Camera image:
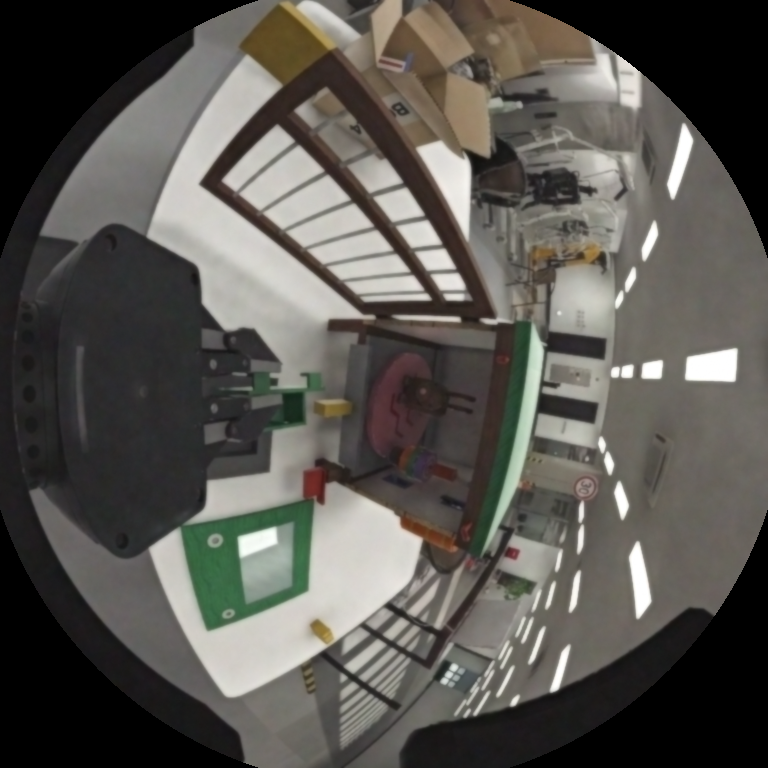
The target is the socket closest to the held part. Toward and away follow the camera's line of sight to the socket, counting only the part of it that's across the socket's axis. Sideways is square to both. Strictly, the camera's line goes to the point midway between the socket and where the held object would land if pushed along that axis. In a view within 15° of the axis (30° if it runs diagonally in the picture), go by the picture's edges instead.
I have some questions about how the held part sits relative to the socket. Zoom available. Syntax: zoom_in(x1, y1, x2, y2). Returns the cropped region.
zoom_in(120, 270, 360, 510)
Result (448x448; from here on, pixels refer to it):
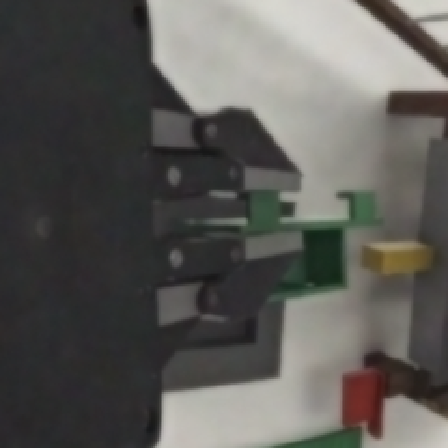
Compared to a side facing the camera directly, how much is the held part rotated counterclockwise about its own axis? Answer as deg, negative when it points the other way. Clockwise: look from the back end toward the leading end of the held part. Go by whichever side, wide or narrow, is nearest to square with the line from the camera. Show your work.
Across its leading end, its midline runs from (246, 219) to (249, 290)
Square to the camera, that would run from (251, 219) to (243, 291)
So it's rolled about 11° counterclockwise
Answer: 11
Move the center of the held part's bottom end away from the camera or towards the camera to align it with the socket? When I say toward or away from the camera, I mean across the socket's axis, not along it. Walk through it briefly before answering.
Leading end at (247, 255), socket at (190, 310)
Gap along the axis ≈ 11.7 mm
Pushed straight in, it lands at (236, 249)
Its miss has a component of 5.6 px away from the camera
Scale that way ≈ 2.0 px/mm
Offset = 5.6 / 2.0 = 2.8 mm
Answer: towards
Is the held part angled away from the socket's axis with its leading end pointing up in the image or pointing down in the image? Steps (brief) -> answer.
Leading end at (247, 255)
50 mm back along its center line: (315, 263)
If it were straight, that would be at (308, 286)
The difference has a component of 22.9 px up in the image
At about 2.78 px/mm, that's 22.9 / 2.78 = 8.2 mm
Its back end leans asin(8.2 / 50) = 9° that way, so its leading end points down in the image
Answer: down
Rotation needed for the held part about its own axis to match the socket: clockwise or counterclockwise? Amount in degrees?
clockwise, 5 degrees
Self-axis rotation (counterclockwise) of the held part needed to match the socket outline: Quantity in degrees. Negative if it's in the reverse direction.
-5
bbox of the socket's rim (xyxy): [115, 269, 261, 355]
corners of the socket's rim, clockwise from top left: (115, 269), (261, 269), (256, 343), (115, 355)
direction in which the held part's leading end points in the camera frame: [-0.83, 0.00, 0.55]
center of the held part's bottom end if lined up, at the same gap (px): (199, 319)
